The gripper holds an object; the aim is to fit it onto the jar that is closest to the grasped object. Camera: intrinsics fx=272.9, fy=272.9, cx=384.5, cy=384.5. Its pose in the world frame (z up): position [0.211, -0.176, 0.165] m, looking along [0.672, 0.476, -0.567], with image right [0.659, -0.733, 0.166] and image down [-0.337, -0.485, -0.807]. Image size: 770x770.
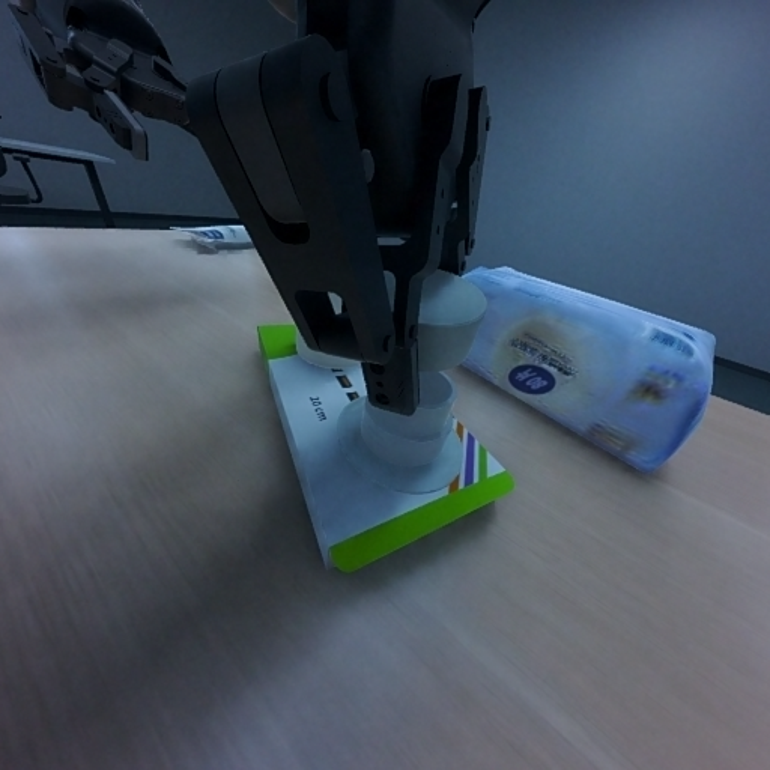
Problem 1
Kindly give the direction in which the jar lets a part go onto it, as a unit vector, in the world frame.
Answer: [0.00, 0.00, -1.00]
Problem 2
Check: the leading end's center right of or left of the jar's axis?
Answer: left
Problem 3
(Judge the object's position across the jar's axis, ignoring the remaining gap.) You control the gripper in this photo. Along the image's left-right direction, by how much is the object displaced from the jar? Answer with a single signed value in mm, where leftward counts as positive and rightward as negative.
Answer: +6.6 mm
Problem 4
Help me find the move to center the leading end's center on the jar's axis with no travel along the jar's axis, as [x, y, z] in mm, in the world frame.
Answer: [2.0, -6.4, 0.0]
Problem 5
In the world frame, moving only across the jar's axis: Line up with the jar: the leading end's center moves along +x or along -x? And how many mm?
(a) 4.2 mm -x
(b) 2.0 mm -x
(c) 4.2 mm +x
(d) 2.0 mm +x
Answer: d
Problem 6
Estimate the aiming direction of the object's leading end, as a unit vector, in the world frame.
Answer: [0.17, 0.07, -0.98]
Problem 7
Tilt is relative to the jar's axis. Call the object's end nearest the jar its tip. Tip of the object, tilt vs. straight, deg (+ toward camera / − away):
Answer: -11°
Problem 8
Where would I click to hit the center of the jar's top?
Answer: (417,381)
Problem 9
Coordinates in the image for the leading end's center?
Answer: (416,335)
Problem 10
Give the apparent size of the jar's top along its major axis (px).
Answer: 83
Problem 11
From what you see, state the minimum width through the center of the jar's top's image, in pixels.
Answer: 45
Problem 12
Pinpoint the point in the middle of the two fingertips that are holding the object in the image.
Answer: (417,366)
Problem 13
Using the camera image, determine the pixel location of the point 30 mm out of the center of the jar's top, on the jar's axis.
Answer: (432,329)
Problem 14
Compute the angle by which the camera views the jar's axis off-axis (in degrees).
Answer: 58
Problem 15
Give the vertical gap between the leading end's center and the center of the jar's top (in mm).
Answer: 24.7
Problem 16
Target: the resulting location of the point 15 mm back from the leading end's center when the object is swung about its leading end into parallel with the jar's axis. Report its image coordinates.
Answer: (423,305)
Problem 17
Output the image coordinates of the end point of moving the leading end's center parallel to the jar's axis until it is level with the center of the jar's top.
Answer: (405,376)
